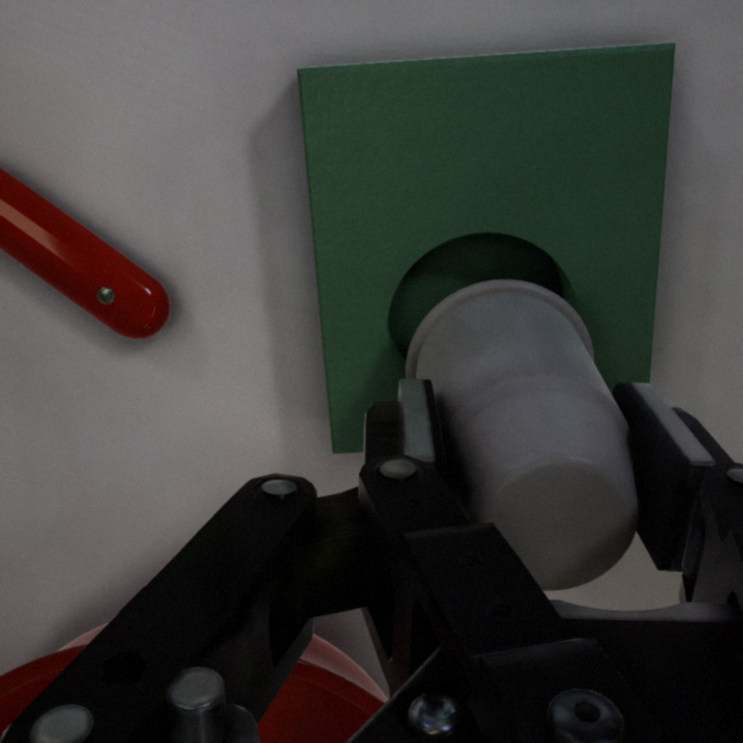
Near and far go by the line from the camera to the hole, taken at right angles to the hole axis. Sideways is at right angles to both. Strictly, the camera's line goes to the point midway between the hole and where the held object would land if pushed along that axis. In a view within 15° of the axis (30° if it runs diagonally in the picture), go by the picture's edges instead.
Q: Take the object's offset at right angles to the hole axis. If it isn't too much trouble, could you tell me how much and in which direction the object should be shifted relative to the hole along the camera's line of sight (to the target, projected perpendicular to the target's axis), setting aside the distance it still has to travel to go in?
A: 7.4 mm toward the camera
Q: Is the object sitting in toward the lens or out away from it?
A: out
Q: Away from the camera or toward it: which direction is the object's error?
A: Away from the camera.
